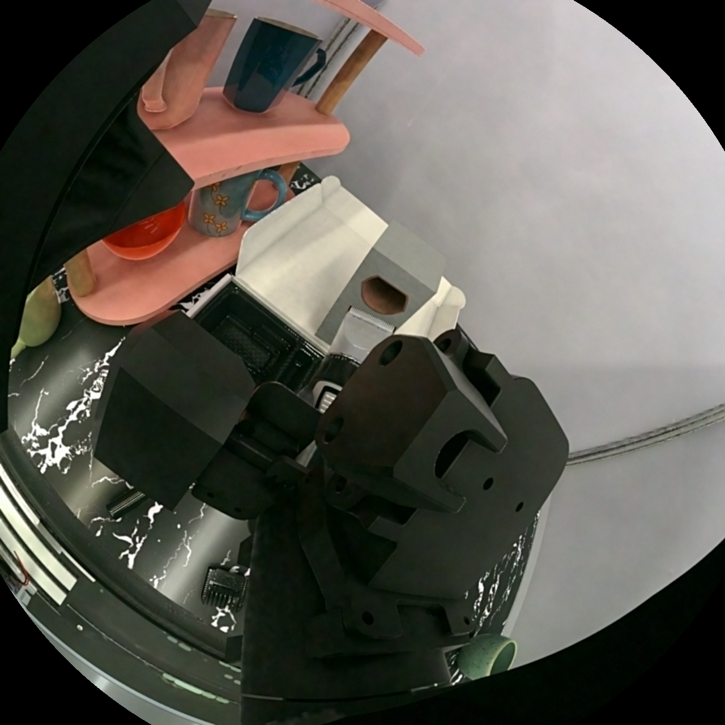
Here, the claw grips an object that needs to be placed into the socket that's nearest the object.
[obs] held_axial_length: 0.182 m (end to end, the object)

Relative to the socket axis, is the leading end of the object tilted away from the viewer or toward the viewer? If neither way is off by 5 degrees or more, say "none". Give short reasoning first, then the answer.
Leading end at (373, 315)
50 mm back along its center line: (350, 362)
If it were straight, that would be at (350, 360)
The difference has a component of 2.3 px away from the viewer
At about 0.8 px/mm, that's 2.3 / 0.8 = 2.9 mm
Its tail end leans asin(2.9 / 50) = 3° that way, so its leading end points toward the viewer
Final answer: none
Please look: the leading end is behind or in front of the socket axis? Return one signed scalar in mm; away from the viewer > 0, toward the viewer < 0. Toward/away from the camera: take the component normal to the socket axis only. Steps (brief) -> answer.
Leading end at (373, 315), socket at (383, 296)
Gap along the axis ≈ 31.9 mm
Pushed straight in, it lands at (385, 293)
Its miss has a component of 3.9 px toward the viewer
Scale that way ≈ 0.84 px/mm
Offset = 3.9 / 0.84 = 4.6 mm
Final answer: -4.6
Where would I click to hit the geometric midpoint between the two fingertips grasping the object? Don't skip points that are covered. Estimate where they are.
(324, 407)
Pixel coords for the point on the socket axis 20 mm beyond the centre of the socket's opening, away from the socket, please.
(376, 310)
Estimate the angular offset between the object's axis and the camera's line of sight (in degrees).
49 degrees
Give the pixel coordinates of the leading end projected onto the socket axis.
(371, 319)
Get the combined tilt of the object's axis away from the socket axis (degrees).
3 degrees
